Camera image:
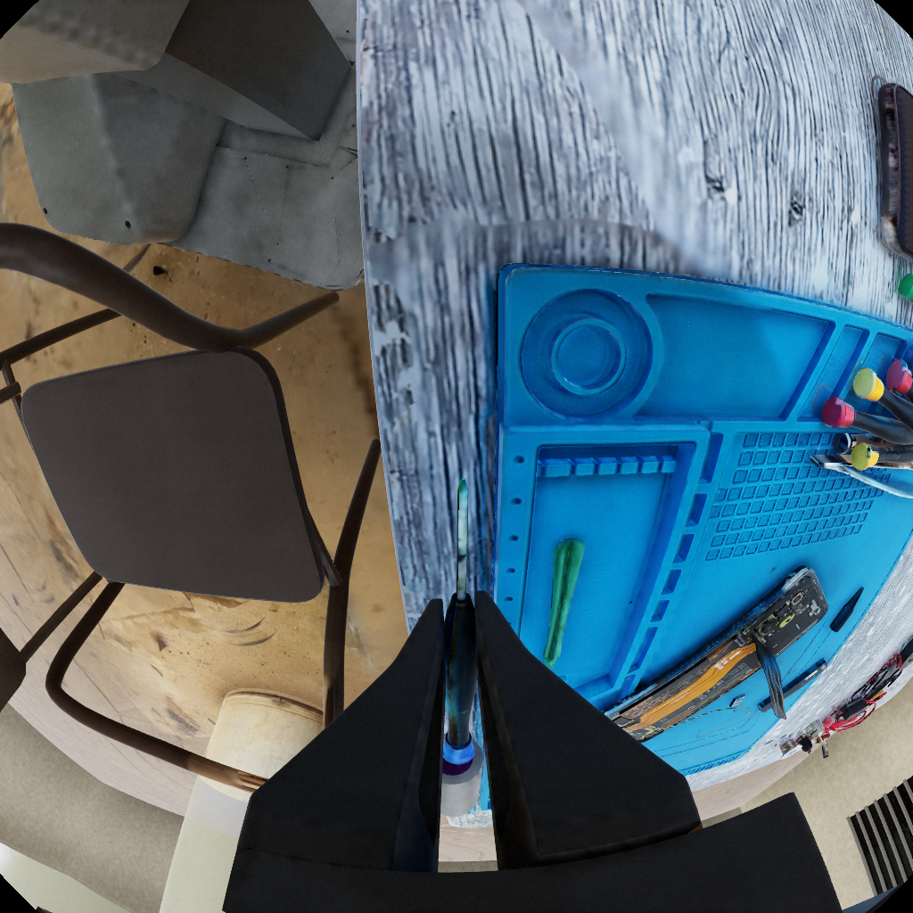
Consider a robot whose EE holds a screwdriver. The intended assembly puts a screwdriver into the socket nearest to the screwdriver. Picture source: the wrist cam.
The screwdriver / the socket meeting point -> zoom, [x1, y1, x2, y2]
[410, 680, 520, 790]
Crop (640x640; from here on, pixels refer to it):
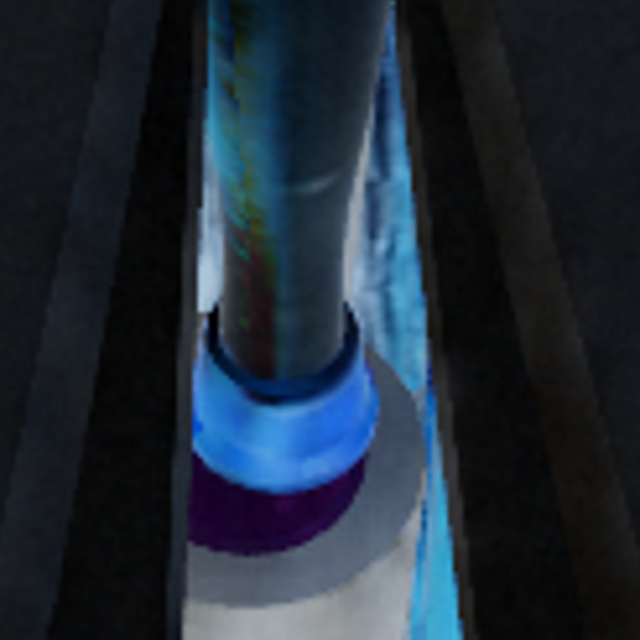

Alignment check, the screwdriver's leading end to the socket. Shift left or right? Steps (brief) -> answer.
Leading end at (279, 416), socket at (248, 453)
Gap along the axis ≈ 7.6 mm
Pushed straight in, it lands at (279, 455)
Its miss has a component of 30.7 px right
Scale that way ≈ 14.64 px/mm
Offset = 30.7 / 14.64 = 2.1 mm
So: Left

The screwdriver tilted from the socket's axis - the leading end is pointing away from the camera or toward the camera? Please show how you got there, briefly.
Leading end at (279, 416)
30 mm back along its center line: (284, 192)
If it were straight, that would be at (281, 228)
The difference has a component of 37.0 px away from the camera
At about 14.66 px/mm, that's 37.0 / 14.66 = 2.5 mm
Its rear end leans asin(2.5 / 30) = 5° that way, so its leading end points toward the camera
So: Toward

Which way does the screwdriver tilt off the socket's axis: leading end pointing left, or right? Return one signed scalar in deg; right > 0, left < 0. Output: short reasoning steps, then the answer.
Leading end at (279, 416)
30 mm back along its center line: (284, 192)
If it were straight, that would be at (281, 228)
The difference has a component of 4.2 px right
At about 17.52 px/mm, that's 4.2 / 17.52 = 0.2 mm
Its rear end leans asin(0.2 / 30) = 0° that way
So: 0
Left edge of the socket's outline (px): (147, 452)
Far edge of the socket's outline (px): (248, 367)
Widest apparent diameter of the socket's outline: 203 px
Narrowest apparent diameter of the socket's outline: 173 px
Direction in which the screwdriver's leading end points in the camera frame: [-0.01, 0.92, 0.39]
